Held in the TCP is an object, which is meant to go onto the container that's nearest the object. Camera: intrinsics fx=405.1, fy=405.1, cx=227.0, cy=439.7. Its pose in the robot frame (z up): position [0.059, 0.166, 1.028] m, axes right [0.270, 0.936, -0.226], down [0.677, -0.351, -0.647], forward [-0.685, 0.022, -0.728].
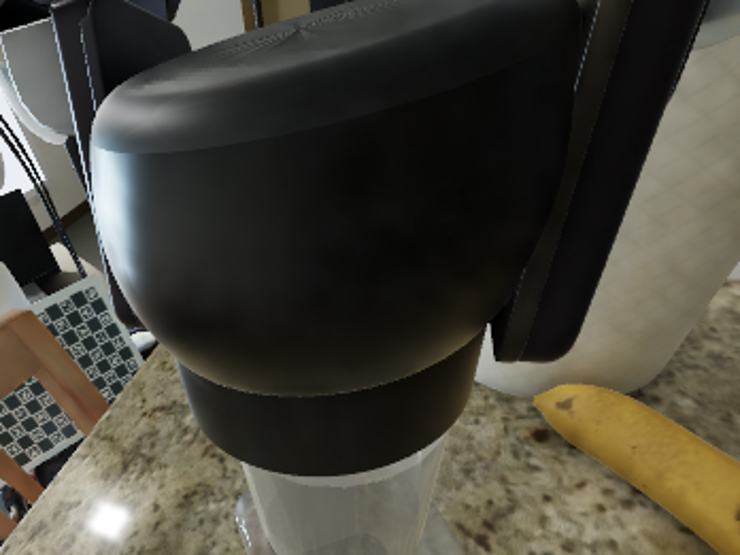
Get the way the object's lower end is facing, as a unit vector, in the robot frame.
[-0.01, -0.02, -1.00]
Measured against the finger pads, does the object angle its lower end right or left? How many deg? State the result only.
0°
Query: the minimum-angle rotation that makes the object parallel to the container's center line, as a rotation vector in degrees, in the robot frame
[1, 0, 0]
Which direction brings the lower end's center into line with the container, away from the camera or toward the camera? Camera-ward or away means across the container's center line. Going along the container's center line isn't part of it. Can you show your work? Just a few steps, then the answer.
Lower end at (319, 368), container at (332, 398)
Gap along the axis ≈ 9.1 mm
Pushed straight on, it lands at (321, 405)
Its miss has a component of 6.0 px toward the camera
Scale that way ≈ 3.6 px/mm
Offset = 6.0 / 3.6 = 1.7 mm
Answer: away
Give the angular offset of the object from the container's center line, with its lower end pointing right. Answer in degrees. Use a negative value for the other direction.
-1
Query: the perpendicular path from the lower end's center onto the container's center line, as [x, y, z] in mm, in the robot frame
[-0.7, 2.6, 0.0]
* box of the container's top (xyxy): [228, 333, 453, 487]
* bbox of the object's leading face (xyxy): [189, 295, 471, 478]
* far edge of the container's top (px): (327, 333)
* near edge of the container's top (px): (339, 488)
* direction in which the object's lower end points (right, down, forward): [0.21, 0.65, 0.73]
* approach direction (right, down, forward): [0.23, 0.65, 0.73]
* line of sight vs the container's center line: 46°
